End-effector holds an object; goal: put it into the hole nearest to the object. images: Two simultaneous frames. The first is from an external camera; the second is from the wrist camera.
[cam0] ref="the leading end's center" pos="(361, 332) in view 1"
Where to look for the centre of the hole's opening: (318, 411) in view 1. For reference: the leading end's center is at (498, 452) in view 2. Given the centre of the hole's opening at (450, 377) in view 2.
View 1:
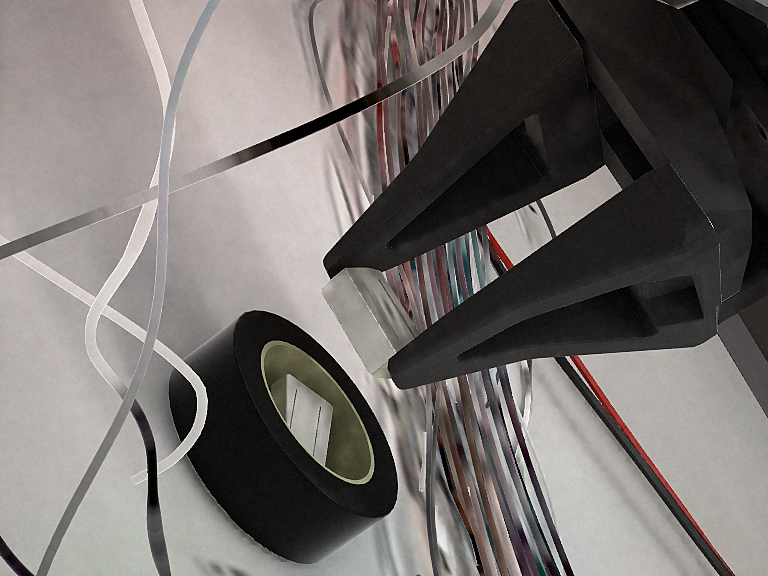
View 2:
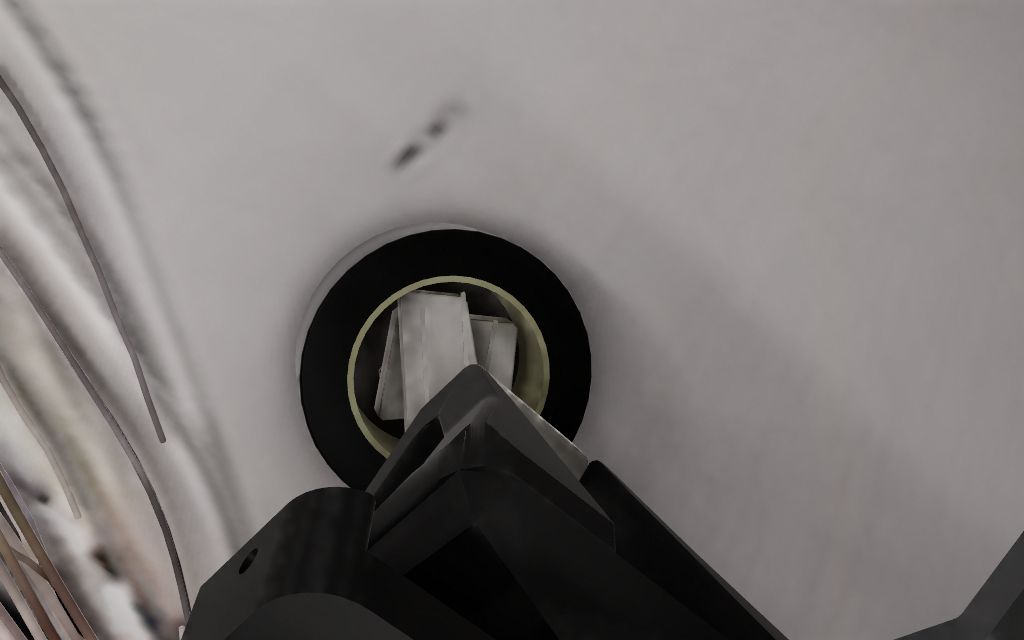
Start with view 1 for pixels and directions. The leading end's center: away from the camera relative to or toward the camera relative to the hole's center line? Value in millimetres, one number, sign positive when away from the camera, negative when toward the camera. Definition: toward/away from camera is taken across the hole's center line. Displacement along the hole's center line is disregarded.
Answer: 8
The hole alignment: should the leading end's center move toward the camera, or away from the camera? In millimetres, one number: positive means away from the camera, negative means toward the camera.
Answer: -8
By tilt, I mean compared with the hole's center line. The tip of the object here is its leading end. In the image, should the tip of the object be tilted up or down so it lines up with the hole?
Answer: up
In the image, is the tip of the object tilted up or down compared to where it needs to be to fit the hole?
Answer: down
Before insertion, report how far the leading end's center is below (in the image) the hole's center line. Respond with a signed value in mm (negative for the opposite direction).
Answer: -9
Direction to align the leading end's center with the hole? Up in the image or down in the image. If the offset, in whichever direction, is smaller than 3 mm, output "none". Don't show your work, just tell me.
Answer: down
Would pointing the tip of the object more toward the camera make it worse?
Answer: Yes
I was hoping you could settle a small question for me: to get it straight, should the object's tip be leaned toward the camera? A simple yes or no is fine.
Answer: No
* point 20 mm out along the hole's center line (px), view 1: (384, 364)
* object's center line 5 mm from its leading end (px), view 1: (377, 319)
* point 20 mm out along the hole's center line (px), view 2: (470, 400)
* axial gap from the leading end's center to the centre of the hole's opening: 17 mm
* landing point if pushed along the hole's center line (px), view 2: (479, 430)
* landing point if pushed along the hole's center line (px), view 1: (307, 372)
